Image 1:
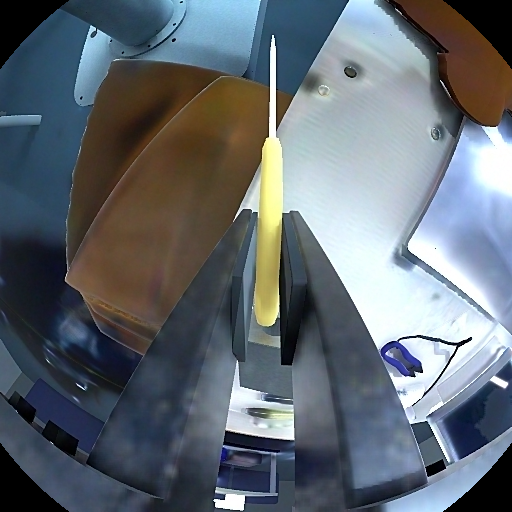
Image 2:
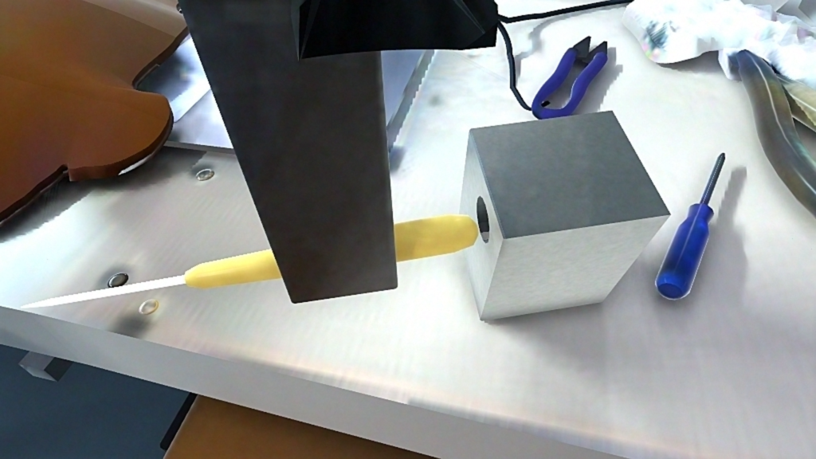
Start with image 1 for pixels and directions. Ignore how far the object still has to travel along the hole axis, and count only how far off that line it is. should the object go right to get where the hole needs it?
yes
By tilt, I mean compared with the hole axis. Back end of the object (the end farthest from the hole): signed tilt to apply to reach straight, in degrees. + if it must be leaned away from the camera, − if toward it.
-2°
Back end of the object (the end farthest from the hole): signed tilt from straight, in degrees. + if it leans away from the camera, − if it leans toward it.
2°
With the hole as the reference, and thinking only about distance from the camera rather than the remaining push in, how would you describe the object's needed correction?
Further from the camera
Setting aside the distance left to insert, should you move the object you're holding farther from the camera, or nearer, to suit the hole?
Farther
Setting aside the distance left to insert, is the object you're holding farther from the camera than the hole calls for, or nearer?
Nearer
